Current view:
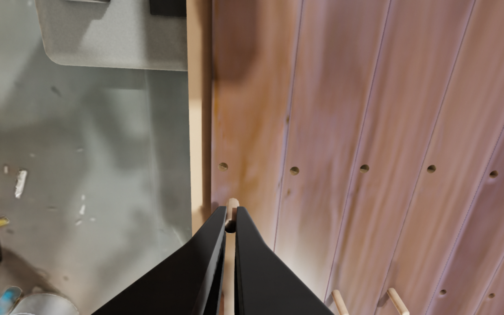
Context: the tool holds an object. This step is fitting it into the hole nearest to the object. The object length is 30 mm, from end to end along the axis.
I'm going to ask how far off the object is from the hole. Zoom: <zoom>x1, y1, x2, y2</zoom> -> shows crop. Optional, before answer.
<zoom>190, 110, 320, 240</zoom>
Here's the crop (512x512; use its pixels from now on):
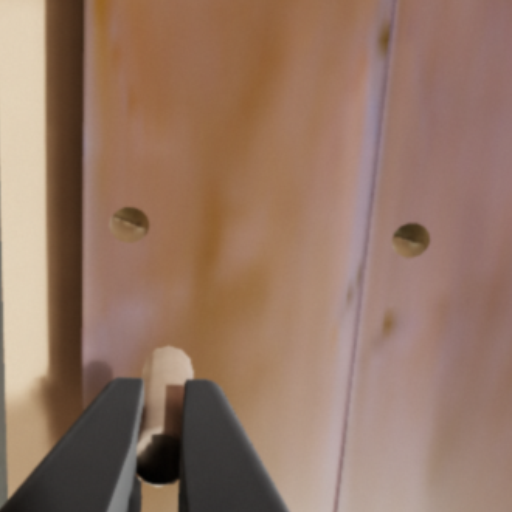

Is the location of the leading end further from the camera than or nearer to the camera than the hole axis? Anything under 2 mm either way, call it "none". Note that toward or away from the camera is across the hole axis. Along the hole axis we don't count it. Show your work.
Leading end at (168, 368), hole at (129, 225)
Gap along the axis ≈ 30.9 mm
Pushed straight in, it lands at (164, 247)
Its miss has a component of 22.2 px further from the camera
Scale that way ≈ 6.51 px/mm
Offset = 22.2 / 6.51 = 3.4 mm
Final answer: Further

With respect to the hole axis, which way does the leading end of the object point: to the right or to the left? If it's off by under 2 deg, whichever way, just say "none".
Right

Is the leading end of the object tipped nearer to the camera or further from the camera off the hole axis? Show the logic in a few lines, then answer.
If it were straight, the object would be seen about 33° from end-on
It's seen about 15° from end-on
Its rear end leans 33 - 15 = 18° nearer to the camera, so its leading end points further from the camera
Final answer: Further
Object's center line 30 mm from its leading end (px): (159, 459)
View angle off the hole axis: 26 deg
